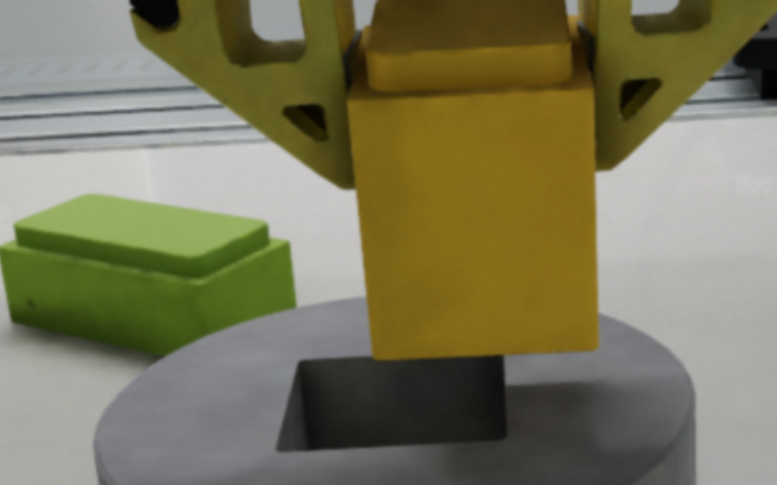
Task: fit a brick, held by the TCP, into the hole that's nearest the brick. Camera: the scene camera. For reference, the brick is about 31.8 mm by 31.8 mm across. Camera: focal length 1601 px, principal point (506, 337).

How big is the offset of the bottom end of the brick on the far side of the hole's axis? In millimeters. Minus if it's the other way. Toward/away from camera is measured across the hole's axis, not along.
-2.9

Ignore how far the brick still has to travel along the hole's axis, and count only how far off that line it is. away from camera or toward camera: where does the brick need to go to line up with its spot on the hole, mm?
away from camera, 2.9 mm

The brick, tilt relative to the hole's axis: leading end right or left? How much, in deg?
0°

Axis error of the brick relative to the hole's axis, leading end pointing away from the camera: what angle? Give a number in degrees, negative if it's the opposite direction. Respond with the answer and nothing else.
6

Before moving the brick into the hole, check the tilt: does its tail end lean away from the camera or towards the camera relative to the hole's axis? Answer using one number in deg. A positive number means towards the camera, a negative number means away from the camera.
6

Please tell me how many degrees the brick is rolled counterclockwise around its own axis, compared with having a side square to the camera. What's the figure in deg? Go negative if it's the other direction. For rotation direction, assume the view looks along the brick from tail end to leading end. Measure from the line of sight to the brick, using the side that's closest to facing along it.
-2

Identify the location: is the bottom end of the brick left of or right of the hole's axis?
Right

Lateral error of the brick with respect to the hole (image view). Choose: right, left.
Right

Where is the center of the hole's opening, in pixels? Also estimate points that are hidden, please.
(396, 397)

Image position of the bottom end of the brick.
(485, 304)

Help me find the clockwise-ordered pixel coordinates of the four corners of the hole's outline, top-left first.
(298, 359), (503, 348), (506, 440), (274, 452)

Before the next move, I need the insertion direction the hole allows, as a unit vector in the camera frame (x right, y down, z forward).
[0.05, 0.92, 0.39]

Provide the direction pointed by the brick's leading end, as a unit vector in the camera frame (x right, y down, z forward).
[0.05, 0.88, 0.48]

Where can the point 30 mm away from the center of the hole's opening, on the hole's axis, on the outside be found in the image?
(379, 210)

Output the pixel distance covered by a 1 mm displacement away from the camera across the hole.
2.7

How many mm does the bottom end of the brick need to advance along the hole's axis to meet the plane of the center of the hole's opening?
15.3 mm

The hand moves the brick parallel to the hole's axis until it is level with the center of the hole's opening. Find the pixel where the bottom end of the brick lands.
(491, 397)

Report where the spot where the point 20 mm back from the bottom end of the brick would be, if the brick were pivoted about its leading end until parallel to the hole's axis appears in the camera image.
(477, 174)
